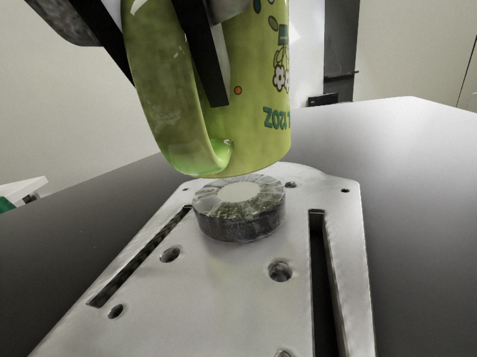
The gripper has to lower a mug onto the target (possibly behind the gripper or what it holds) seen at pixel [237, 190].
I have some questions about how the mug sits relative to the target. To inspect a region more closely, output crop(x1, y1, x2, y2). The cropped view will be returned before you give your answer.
crop(160, 70, 340, 250)
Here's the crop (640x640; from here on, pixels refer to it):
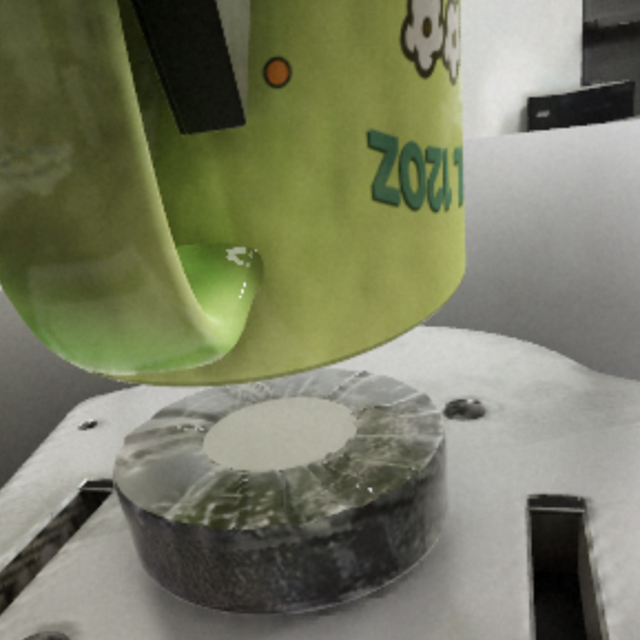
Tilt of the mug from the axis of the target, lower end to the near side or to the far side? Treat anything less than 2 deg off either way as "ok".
far side
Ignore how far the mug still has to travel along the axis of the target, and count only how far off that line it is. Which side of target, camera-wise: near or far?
Far.
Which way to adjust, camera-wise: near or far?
Near.
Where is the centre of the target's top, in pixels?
(275,427)
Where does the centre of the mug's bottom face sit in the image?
(254,280)
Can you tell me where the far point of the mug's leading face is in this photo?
(243,220)
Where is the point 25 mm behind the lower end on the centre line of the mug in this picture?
(232,160)
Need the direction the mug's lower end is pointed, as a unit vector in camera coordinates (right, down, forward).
[0.15, 0.84, 0.52]
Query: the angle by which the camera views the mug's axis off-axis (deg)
68 deg
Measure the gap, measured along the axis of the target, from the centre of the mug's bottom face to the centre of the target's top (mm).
31 mm
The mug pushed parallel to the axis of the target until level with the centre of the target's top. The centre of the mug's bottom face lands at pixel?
(277,410)
